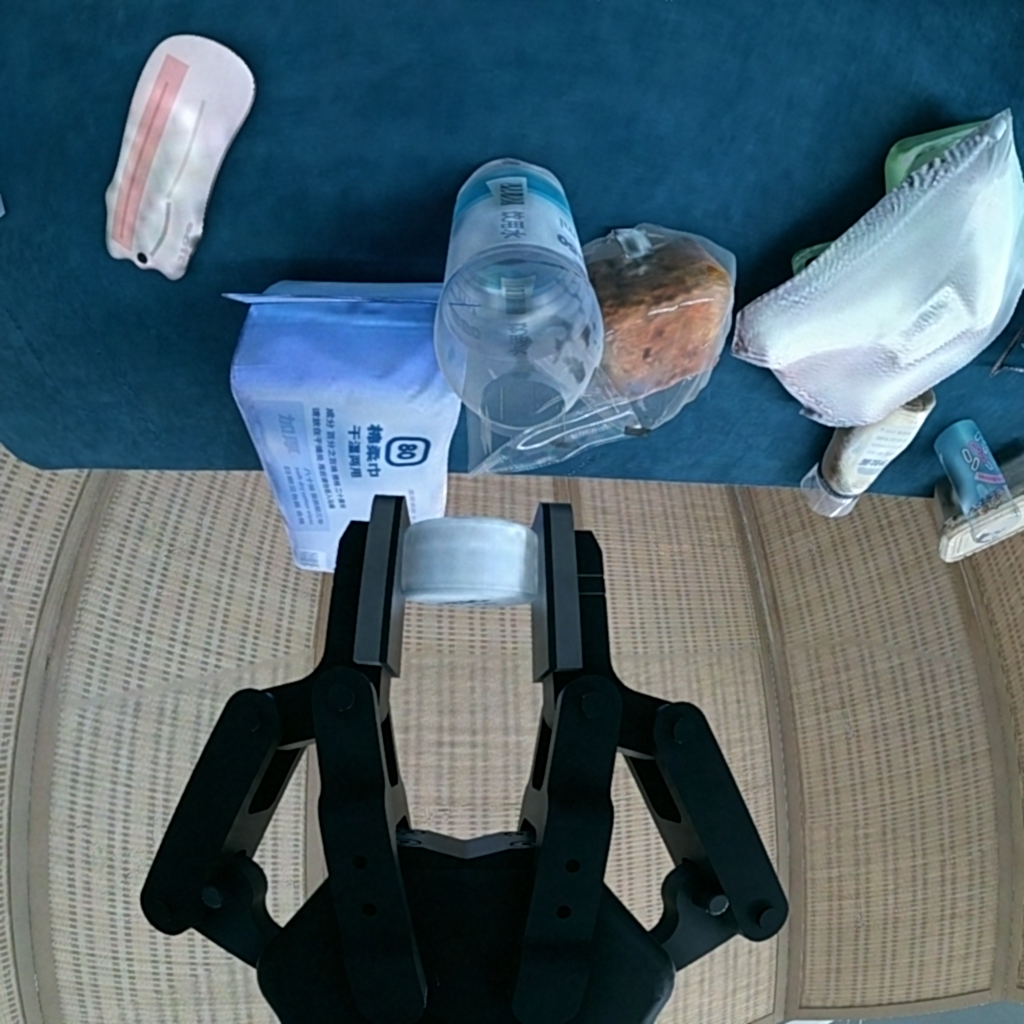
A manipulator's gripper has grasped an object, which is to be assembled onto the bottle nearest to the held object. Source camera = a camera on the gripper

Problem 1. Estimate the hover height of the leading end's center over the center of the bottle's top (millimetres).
33.5

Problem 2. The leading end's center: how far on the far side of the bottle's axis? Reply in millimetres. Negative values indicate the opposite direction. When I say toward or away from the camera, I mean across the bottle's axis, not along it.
-10.2

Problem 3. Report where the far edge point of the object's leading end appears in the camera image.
[475, 545]

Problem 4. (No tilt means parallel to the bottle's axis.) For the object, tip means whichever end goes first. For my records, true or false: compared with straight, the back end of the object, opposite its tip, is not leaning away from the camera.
False

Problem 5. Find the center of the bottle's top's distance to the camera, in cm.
14.3 cm

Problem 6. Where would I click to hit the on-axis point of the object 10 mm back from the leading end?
[469, 575]

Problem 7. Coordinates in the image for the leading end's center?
[470, 531]

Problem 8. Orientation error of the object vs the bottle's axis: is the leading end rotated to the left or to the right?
right

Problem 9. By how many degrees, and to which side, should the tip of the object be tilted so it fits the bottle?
2° to the left

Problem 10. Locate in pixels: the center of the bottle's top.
[524, 443]

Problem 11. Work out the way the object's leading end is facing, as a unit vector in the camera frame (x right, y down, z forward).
[0.01, -0.96, 0.27]

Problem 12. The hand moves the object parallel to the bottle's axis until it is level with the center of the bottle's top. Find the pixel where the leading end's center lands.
[473, 420]
